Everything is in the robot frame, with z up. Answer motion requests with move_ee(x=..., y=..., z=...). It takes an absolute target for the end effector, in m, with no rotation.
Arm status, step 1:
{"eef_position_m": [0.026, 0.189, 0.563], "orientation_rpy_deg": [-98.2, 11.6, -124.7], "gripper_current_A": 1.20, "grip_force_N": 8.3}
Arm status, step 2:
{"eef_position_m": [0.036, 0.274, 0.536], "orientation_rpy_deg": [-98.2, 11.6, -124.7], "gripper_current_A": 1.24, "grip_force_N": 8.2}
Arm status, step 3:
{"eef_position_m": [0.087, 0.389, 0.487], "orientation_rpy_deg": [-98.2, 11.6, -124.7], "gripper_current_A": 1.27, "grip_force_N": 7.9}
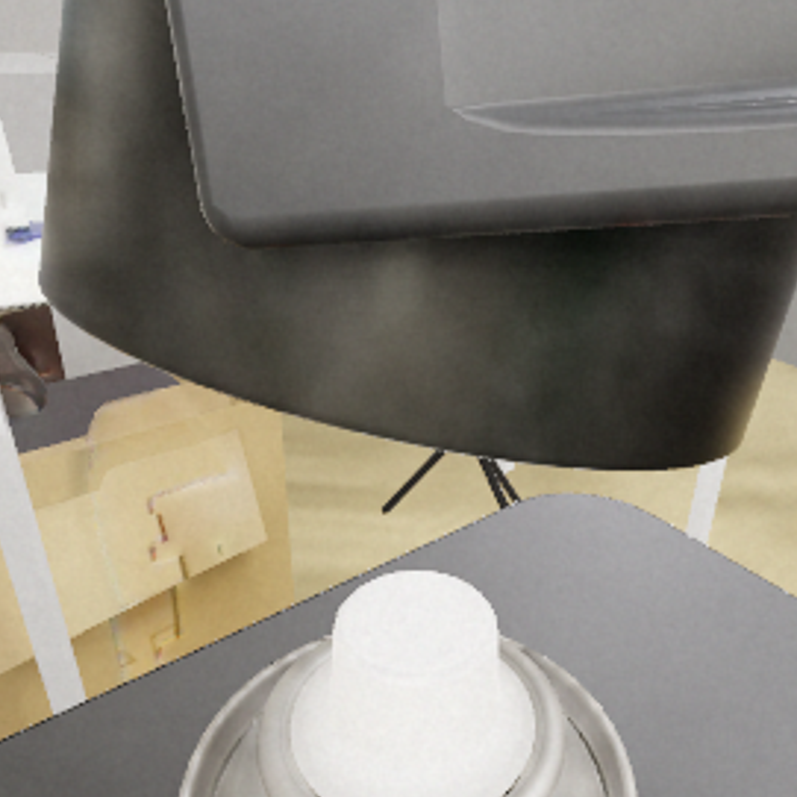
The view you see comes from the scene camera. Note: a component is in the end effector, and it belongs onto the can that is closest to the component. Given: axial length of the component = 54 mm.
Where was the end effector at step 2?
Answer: [0.036, 0.274, 0.536]

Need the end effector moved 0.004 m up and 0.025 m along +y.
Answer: move_ee(x=0.087, y=0.414, z=0.491)
